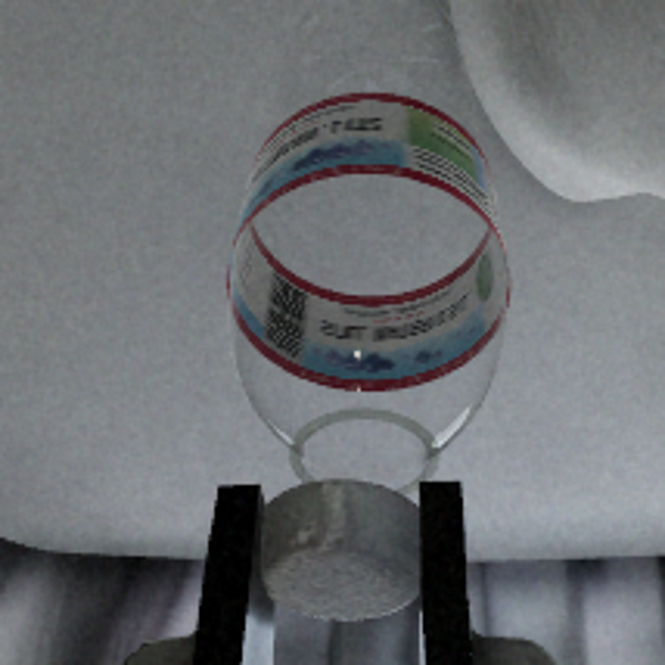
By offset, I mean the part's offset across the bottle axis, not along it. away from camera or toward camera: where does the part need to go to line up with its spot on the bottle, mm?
away from camera, 2.8 mm
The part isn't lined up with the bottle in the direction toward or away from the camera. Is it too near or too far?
Too near
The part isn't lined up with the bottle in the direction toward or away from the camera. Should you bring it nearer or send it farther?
Farther
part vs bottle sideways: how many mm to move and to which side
3.5 mm, right
